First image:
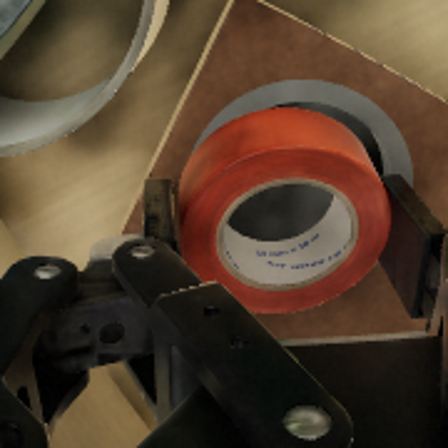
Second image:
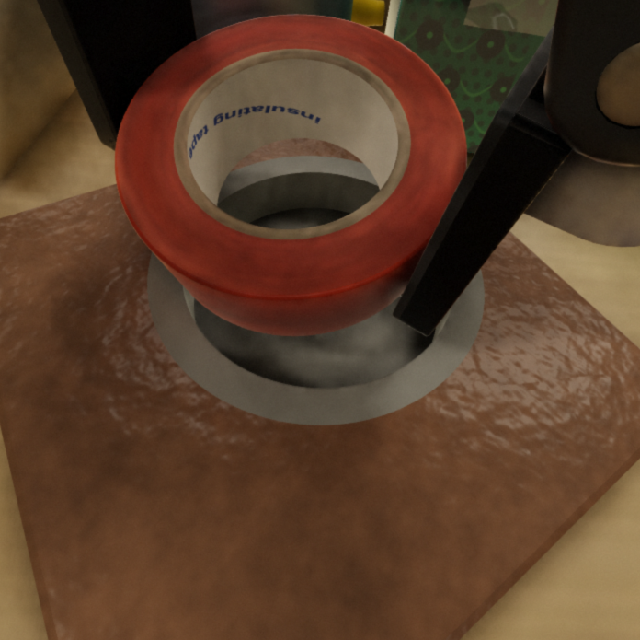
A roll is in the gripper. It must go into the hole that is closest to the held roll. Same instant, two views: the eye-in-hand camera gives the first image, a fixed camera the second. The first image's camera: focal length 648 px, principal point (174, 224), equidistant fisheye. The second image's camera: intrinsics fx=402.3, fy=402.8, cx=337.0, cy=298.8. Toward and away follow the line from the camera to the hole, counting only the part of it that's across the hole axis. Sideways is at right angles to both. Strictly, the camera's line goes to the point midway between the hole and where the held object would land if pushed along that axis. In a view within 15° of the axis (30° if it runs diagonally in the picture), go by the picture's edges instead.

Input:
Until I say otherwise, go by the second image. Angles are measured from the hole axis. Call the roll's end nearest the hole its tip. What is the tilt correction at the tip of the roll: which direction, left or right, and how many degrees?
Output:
Left, 4.0°

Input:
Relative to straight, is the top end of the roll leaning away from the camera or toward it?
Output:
It leans 13.8 degrees toward the camera.

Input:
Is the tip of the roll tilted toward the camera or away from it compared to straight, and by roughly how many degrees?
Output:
Away from the camera, 13.8°

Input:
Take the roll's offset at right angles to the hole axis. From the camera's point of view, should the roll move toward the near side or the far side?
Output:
Toward the near side.

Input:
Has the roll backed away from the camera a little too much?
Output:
Yes

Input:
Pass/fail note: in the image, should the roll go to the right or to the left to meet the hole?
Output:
To the right

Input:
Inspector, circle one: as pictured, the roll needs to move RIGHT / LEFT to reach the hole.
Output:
Right
